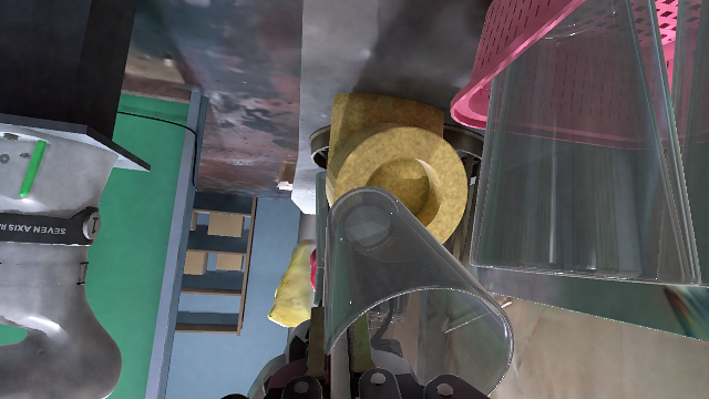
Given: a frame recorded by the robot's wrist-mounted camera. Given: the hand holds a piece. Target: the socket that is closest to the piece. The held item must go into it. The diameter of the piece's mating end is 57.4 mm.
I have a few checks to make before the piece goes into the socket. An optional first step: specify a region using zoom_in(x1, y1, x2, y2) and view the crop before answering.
zoom_in(220, 59, 560, 399)
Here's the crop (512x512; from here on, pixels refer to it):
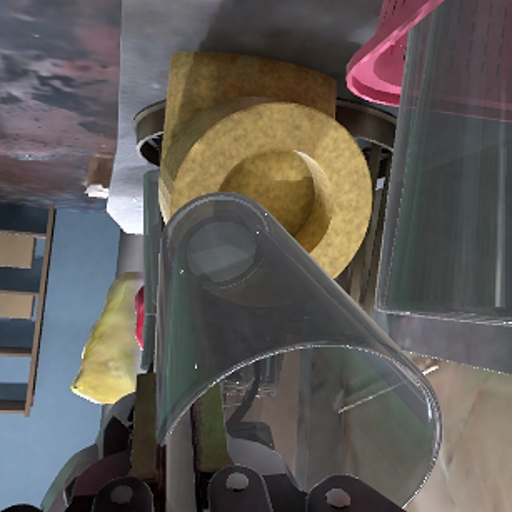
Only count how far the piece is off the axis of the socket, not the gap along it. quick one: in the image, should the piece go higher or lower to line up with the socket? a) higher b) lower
a
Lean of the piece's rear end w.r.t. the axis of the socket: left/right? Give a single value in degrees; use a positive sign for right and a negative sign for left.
-3
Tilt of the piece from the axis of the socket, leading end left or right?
Right
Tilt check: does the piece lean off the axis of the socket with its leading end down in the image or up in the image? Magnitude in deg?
Up, 7°
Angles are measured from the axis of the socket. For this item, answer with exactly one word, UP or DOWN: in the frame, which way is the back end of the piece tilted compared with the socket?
DOWN
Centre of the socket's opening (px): (274, 210)
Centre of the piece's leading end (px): (218, 245)
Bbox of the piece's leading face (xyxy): [160, 190, 276, 296]
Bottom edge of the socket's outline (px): (272, 268)
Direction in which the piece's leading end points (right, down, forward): [-0.14, -0.39, 0.91]
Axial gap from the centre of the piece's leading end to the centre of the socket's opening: 6 mm
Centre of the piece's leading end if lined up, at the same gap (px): (278, 213)
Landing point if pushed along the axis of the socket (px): (216, 241)
